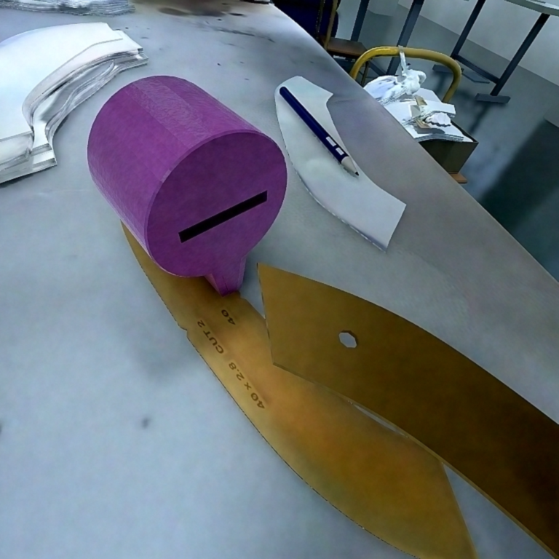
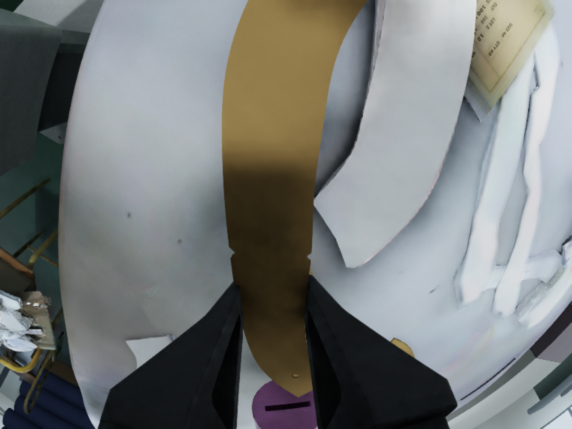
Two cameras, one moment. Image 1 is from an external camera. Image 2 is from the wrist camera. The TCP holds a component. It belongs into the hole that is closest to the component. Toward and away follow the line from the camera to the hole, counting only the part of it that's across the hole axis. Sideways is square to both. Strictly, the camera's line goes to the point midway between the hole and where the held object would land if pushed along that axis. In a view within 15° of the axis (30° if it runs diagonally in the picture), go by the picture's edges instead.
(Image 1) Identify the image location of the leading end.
(257, 263)
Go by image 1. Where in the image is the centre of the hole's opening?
(226, 215)
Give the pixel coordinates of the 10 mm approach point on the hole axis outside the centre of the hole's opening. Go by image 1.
(246, 233)
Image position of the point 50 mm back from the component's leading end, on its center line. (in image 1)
(409, 415)
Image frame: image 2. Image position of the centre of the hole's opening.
(288, 406)
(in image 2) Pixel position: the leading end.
(298, 396)
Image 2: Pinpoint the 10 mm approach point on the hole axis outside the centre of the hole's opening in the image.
(288, 401)
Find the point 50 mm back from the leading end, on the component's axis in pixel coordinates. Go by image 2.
(302, 358)
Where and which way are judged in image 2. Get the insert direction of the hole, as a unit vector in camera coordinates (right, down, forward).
[-0.03, 0.88, 0.47]
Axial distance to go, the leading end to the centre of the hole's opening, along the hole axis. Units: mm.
22 mm
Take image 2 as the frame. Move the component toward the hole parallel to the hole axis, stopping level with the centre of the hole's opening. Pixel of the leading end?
(296, 408)
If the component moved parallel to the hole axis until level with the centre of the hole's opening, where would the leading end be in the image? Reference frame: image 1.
(210, 217)
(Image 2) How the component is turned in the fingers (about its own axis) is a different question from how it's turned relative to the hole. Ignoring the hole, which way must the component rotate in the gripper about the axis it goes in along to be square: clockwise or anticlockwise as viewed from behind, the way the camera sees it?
anticlockwise
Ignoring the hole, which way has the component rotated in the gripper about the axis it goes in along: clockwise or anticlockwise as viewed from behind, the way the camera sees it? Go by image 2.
clockwise
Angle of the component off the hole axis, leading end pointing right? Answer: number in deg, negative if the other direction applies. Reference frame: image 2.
1
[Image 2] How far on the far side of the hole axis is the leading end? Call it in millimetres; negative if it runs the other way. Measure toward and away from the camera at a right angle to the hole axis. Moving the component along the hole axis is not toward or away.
-1
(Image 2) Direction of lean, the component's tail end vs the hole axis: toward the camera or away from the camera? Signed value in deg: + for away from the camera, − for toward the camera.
1
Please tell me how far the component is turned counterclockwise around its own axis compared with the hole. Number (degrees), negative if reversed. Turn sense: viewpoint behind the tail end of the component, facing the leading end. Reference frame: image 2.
-12
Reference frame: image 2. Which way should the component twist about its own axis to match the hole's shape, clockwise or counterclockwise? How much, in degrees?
counterclockwise, 12°
